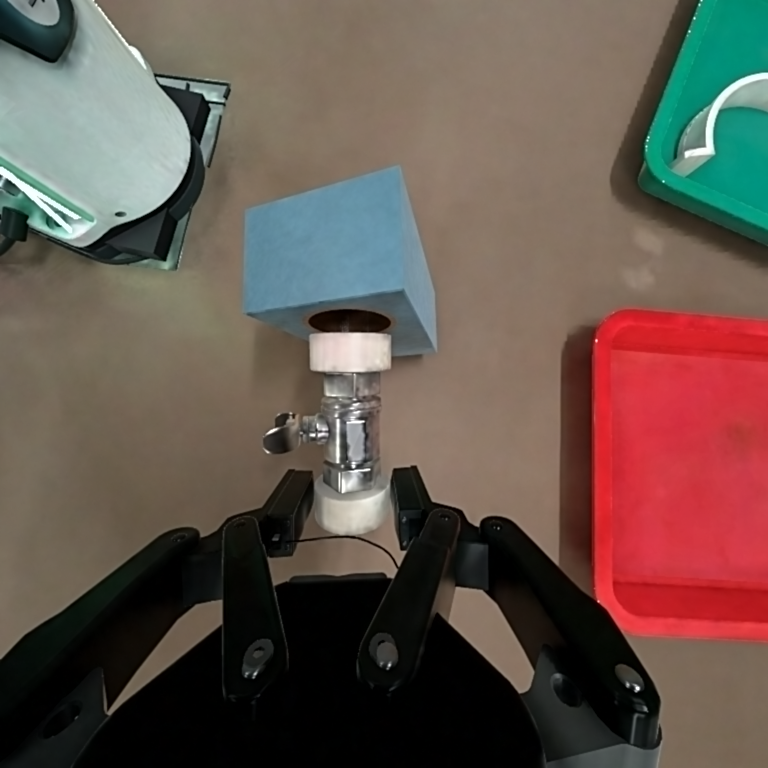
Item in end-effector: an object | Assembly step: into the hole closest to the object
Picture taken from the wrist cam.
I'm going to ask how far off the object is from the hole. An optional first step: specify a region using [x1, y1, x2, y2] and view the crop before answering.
[110, 220, 510, 620]
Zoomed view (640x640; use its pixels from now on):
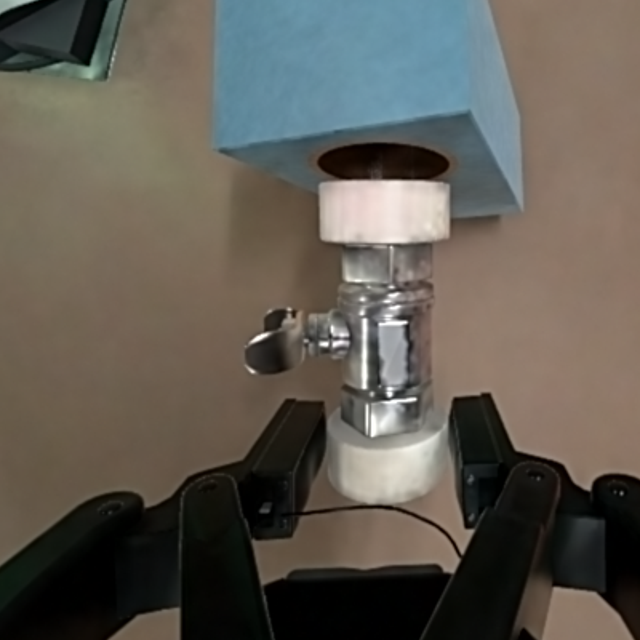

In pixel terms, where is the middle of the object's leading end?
(385, 184)

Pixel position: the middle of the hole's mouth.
(384, 166)

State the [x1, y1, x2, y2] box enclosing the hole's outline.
[317, 142, 449, 184]

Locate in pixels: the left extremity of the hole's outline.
(317, 165)

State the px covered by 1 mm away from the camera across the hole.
0.9

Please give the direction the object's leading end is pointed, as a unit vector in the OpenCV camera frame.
[0.00, -0.99, -0.12]

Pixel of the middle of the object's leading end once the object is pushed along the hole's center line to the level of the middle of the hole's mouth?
(385, 164)

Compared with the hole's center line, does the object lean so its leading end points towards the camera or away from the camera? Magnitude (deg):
12.3° towards

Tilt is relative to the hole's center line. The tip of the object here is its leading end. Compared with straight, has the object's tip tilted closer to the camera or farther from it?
Closer to the camera.

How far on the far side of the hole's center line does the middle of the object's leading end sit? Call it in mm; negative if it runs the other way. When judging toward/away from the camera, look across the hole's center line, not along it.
-2
